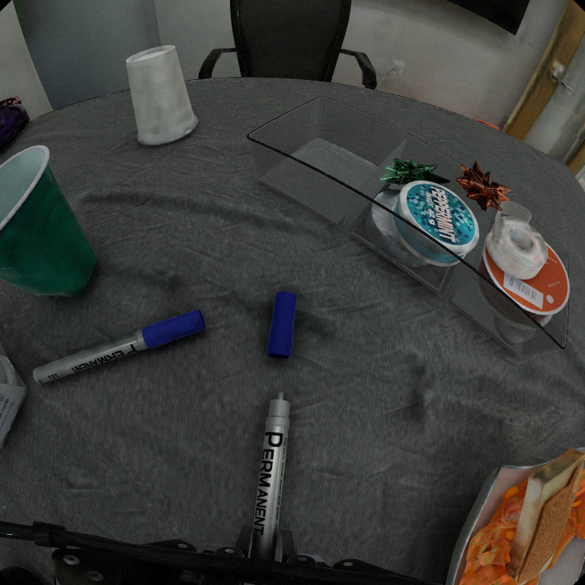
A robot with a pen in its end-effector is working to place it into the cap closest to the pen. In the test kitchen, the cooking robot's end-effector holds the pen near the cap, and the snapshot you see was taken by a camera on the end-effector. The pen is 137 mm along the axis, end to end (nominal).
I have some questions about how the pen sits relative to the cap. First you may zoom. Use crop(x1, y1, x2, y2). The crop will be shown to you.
crop(220, 330, 380, 490)
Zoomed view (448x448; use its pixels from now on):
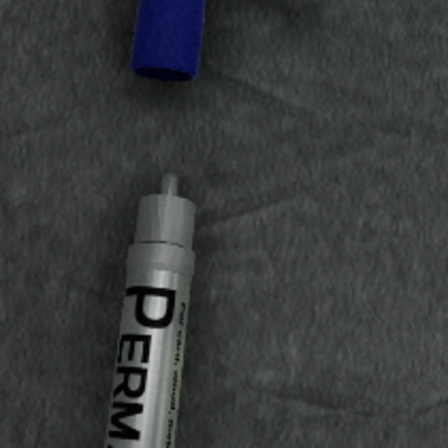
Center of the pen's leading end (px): [171, 173]
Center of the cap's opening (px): [163, 74]
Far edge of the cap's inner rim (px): [162, 80]
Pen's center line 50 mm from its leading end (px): [146, 384]
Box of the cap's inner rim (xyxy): [134, 66, 192, 81]
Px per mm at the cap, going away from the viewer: 0.9
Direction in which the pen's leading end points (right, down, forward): [0.09, -0.75, 0.66]
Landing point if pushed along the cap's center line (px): [182, 75]
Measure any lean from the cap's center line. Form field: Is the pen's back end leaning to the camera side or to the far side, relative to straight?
The back end leans 15.5° to the camera side.
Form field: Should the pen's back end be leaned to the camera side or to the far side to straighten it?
The back end should be leaned 15.5° to the far side.
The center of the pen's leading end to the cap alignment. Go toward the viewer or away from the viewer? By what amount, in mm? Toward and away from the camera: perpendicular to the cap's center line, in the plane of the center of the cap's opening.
Hard to tell from this view: probably between 1.0 mm toward and 10.0 mm away. A closer look or another angle would help.
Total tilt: 15.5°
